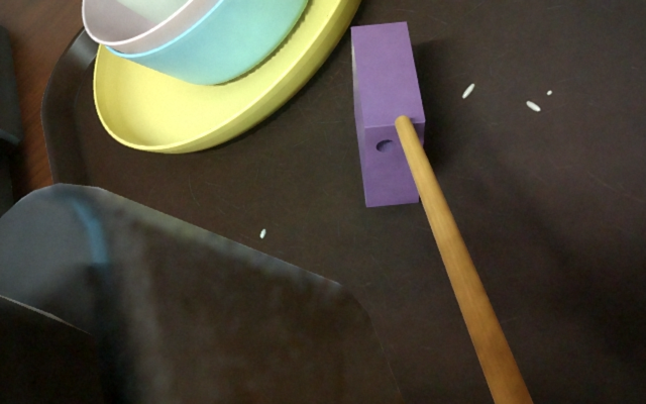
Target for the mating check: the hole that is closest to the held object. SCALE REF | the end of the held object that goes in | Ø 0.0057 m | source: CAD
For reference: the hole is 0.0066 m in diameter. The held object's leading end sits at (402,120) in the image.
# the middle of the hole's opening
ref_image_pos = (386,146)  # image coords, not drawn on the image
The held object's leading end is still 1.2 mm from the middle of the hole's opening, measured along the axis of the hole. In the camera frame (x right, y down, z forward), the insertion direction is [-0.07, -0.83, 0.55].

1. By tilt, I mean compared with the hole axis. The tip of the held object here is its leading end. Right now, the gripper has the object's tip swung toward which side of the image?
Left

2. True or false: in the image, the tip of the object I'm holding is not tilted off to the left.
False

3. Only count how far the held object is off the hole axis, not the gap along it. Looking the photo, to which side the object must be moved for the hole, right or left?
Left

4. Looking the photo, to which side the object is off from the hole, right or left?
Right

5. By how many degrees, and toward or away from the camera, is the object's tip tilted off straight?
15 degrees, away from the camera.

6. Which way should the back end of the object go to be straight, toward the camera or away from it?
Away from the camera, by 15°.

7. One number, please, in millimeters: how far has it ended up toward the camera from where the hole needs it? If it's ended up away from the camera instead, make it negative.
+13 mm

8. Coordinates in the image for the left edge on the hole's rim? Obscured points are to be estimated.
(376,147)

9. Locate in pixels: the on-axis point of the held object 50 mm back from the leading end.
(443,227)

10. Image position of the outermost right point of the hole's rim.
(396,144)

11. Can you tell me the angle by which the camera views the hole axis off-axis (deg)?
53°

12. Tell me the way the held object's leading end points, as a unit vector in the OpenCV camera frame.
[-0.14, -0.64, 0.76]

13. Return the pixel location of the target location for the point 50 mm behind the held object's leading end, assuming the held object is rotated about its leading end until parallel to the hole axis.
(425,260)

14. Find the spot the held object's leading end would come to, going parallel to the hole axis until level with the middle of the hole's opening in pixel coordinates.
(401,117)
